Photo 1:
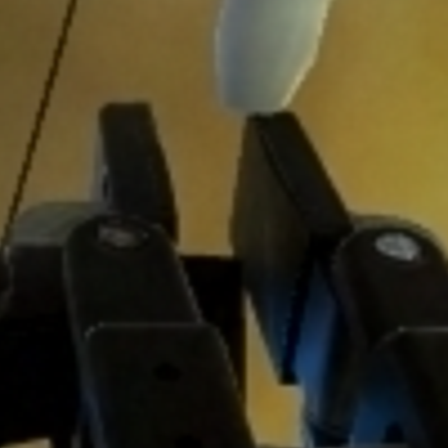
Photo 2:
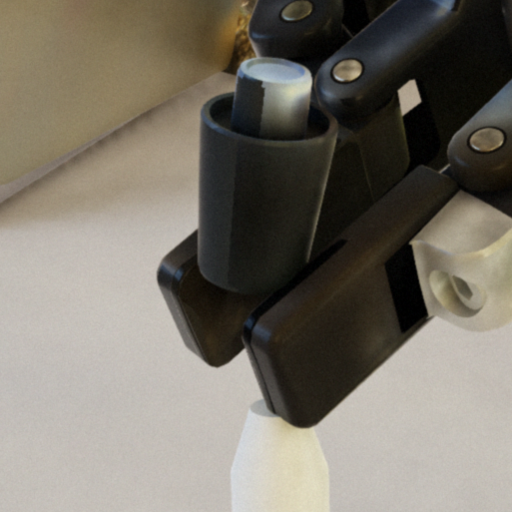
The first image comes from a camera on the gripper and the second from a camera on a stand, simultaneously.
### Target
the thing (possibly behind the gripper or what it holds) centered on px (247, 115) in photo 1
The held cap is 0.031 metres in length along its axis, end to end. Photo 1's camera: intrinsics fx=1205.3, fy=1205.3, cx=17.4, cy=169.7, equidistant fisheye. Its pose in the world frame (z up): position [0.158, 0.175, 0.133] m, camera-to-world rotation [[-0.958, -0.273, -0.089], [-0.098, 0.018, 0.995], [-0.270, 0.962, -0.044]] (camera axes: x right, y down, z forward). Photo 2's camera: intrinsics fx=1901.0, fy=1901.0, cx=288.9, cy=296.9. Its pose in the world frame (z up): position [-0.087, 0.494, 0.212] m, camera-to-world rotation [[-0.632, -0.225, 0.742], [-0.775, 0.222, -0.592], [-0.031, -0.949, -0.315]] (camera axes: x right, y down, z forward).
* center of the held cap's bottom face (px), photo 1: [189, 254]
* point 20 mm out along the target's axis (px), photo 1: [209, 255]
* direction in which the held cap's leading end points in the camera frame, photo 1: [0.06, -1.00, 0.04]
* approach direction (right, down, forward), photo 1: [0.27, -0.96, 0.04]
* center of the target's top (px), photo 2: [277, 406]
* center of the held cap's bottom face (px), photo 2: [251, 271]
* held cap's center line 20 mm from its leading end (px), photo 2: [266, 141]
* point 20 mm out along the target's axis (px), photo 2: [272, 275]
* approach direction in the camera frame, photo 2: [0.03, 0.95, 0.31]
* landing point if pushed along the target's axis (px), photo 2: [256, 406]
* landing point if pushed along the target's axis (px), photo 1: [228, 111]

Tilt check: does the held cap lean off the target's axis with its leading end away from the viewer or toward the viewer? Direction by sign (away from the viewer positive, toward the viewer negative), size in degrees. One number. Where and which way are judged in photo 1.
-2

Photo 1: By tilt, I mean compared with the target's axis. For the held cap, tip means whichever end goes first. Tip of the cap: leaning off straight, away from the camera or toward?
Toward

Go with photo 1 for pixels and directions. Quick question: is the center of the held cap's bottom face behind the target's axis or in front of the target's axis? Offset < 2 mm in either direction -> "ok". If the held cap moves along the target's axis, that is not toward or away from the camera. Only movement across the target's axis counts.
ok

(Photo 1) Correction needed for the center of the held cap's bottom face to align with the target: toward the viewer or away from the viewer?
toward

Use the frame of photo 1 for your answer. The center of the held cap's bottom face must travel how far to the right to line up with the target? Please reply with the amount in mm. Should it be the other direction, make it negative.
3

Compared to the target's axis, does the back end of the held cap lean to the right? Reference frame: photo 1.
yes

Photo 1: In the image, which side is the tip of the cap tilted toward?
Left

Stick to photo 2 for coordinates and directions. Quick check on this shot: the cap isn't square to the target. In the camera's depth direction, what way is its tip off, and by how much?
Away from the camera, 9°

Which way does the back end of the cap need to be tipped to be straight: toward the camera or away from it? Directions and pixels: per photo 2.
The back end needs to be tipped away from the camera.

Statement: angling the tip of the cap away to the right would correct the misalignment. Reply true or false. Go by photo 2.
true

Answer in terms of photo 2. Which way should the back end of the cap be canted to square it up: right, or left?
It should be canted left.
